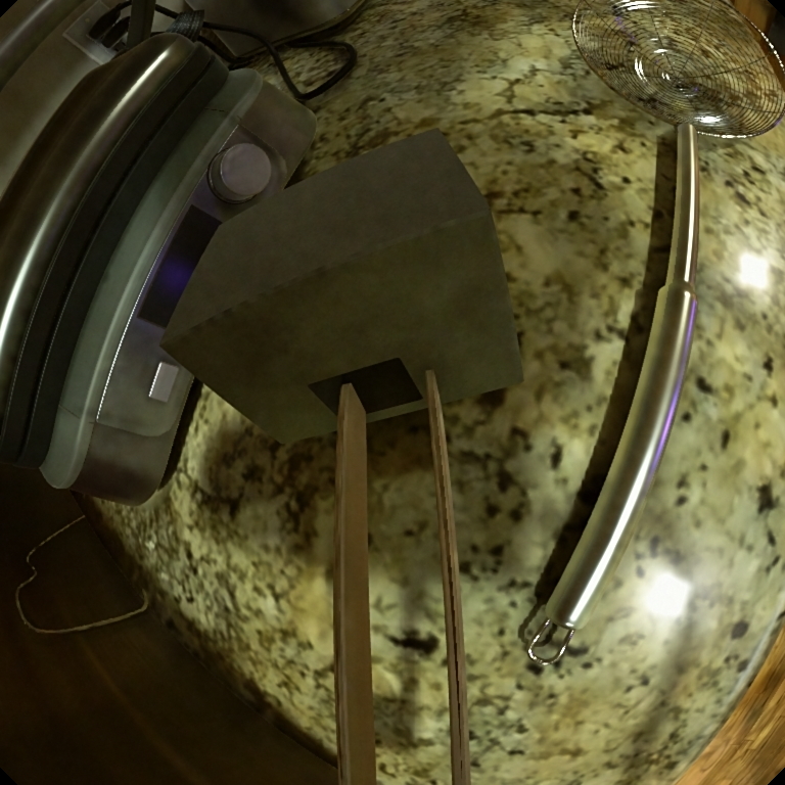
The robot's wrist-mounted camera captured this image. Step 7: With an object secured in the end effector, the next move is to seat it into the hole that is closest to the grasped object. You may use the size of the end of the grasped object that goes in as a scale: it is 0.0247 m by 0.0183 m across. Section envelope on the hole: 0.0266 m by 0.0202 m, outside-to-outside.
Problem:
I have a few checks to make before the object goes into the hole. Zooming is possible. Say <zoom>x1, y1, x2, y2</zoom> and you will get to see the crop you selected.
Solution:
<zoom>110, 230, 580, 700</zoom>
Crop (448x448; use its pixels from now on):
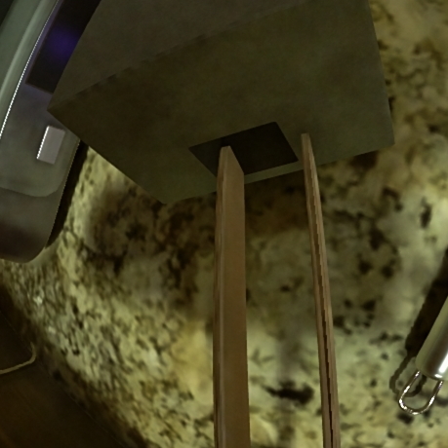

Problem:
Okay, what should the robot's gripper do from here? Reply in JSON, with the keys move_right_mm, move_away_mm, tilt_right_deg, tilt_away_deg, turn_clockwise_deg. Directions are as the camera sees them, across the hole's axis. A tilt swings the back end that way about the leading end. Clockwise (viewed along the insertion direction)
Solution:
{"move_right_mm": -7.2, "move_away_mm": 0.5, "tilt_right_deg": 1, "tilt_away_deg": 1, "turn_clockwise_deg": -9}

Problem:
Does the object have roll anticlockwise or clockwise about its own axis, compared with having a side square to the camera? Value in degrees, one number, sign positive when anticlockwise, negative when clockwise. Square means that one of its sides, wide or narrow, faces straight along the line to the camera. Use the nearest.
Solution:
+11
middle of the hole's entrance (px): (244, 154)
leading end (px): (269, 154)
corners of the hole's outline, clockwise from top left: (187, 147), (275, 121), (299, 161), (220, 181)
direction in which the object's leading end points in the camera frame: [-0.03, -0.80, 0.59]
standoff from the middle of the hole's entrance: 0.0008 m
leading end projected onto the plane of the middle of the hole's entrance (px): (269, 152)
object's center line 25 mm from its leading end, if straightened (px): (275, 235)
